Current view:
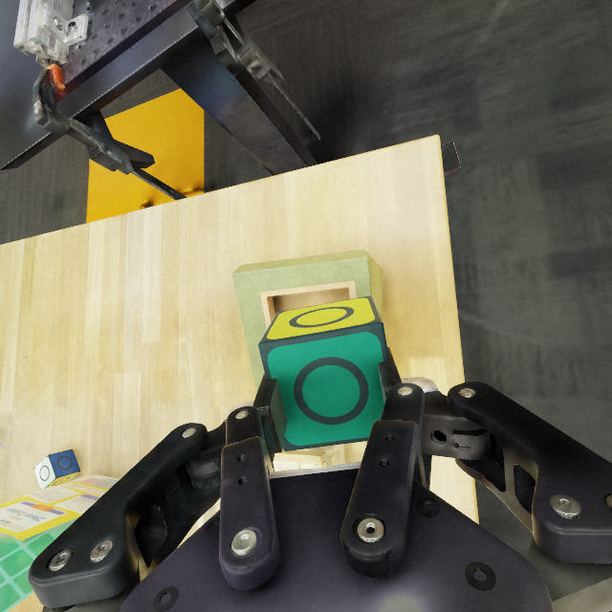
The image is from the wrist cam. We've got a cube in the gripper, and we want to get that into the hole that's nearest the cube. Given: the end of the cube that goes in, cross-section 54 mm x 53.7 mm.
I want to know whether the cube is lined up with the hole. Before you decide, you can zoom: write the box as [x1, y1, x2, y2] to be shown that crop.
[240, 190, 500, 450]
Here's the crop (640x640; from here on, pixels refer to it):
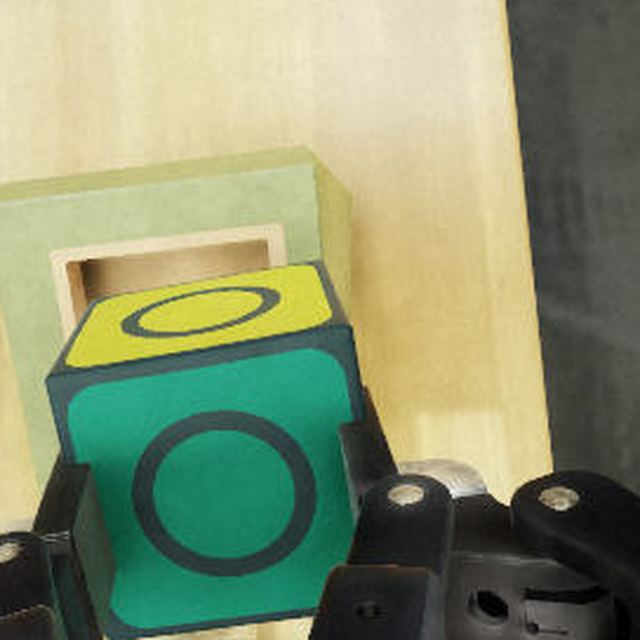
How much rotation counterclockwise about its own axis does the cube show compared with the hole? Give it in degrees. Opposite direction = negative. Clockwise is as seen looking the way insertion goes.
+4
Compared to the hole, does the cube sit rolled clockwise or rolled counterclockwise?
counterclockwise
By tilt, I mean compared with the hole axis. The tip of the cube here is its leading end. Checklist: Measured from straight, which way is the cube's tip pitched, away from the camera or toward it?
The tip is pitched 5° away from the camera.
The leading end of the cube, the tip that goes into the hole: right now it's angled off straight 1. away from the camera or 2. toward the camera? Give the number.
1
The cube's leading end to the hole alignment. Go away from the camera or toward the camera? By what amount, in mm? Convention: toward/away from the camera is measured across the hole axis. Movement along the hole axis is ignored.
away, 8.5 mm
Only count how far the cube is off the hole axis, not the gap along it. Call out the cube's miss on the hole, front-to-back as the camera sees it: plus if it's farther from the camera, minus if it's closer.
-8.5 mm
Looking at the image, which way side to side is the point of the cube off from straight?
Right
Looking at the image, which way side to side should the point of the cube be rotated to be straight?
Left
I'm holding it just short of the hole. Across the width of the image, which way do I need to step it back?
To the left.
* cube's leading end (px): (226, 388)
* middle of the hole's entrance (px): (179, 345)
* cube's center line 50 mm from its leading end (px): (221, 483)
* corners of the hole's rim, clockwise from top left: (64, 261), (270, 237), (289, 424), (96, 443)
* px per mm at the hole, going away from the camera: 3.3
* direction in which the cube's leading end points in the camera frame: [0.09, -0.23, 0.97]
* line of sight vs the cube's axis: 20°
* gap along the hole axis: 45.7 mm
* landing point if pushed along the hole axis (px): (224, 318)
